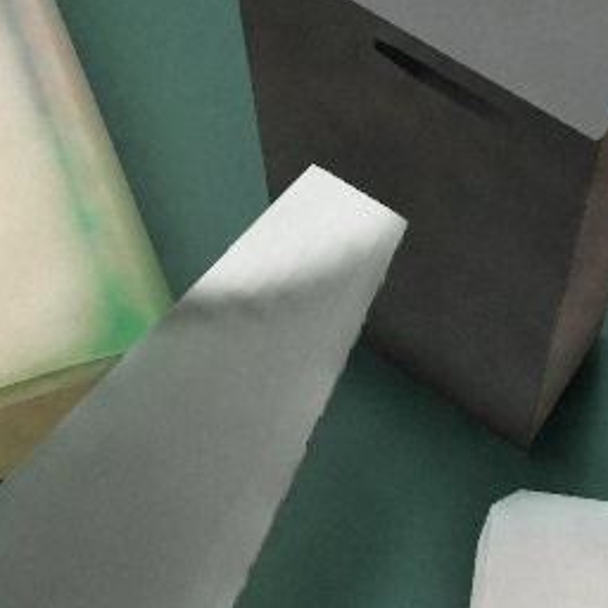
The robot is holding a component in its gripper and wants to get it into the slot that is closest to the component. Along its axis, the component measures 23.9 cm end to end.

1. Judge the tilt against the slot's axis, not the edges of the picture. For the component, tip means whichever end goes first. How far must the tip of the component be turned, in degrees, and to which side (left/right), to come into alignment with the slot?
4.3 degrees, right
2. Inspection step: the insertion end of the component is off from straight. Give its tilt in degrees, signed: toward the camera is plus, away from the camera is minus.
2.2°
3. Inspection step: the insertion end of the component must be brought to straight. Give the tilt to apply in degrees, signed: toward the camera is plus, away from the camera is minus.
-2.2°
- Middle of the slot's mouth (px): x=441, y=84
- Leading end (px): x=360, y=193
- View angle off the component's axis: 72.4°
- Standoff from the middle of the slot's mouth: 10.7 mm
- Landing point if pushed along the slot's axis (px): x=441, y=84
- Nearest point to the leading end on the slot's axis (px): x=360, y=193
